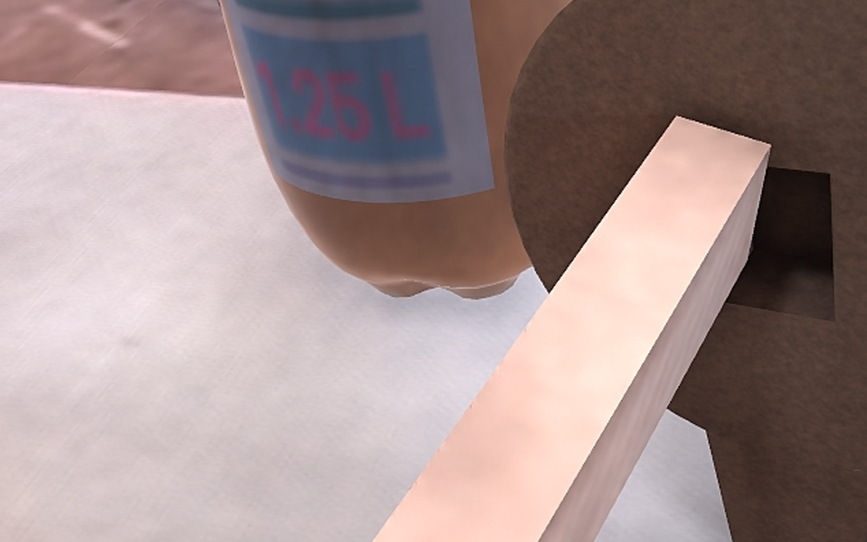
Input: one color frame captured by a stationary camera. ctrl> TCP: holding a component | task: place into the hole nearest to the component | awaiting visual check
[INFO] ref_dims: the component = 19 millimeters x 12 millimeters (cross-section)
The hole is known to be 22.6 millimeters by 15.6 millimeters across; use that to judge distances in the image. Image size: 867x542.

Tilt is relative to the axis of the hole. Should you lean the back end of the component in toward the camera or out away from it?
toward
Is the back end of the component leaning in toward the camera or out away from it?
away
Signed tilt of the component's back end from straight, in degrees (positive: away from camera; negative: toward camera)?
+3°
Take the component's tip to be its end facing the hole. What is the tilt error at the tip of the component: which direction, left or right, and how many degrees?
Left, 2°
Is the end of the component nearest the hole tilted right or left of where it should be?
left
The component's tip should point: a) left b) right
b
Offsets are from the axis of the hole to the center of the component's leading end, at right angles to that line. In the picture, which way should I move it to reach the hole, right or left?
right
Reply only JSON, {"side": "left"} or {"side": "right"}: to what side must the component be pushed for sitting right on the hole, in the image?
{"side": "right"}
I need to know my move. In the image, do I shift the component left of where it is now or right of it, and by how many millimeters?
Right of it, 9.7 mm
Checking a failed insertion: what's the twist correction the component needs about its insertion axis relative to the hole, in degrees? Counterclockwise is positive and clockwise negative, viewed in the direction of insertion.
14°
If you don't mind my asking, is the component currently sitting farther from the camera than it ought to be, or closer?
closer
